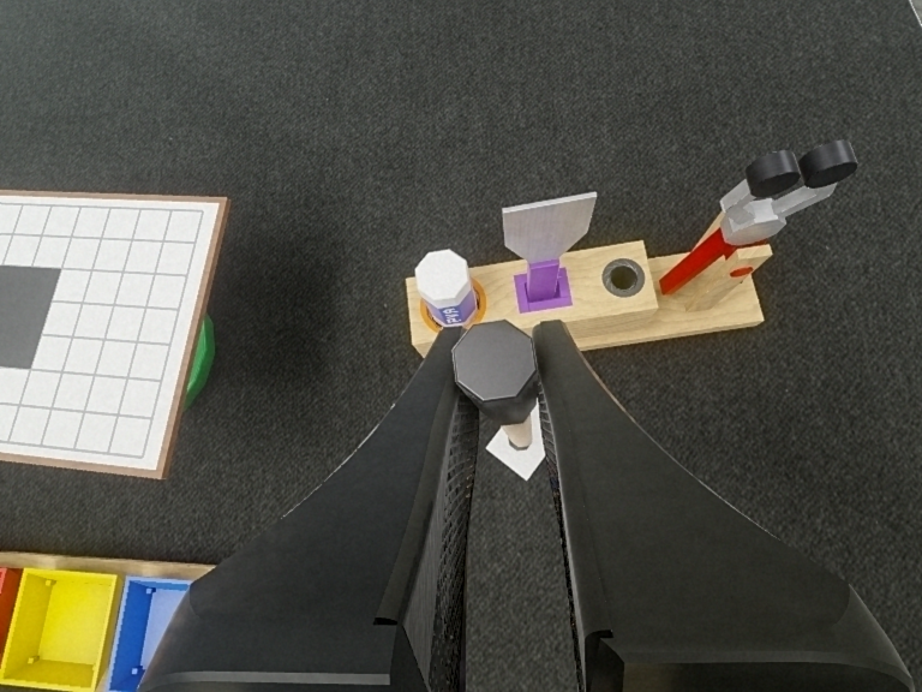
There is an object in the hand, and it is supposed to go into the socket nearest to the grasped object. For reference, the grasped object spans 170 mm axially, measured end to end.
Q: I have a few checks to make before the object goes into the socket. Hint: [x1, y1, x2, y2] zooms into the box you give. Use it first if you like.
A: [450, 360, 580, 490]
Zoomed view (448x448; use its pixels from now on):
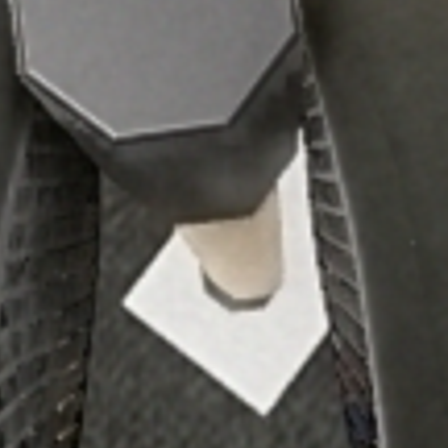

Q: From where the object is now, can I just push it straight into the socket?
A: Yes. It's lined up and straight, so slide it straight in.
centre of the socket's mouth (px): [241, 269]
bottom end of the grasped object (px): [246, 261]
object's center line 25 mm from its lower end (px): [241, 247]
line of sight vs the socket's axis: 4.1 degrees
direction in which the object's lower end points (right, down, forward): [0.14, 0.24, 0.96]
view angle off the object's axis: 4.2 degrees
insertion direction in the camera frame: [0.12, 0.25, 0.96]

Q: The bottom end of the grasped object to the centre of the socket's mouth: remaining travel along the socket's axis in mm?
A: Unclear from nearly end-on: probably 2 to 30 mm. A side view would help.
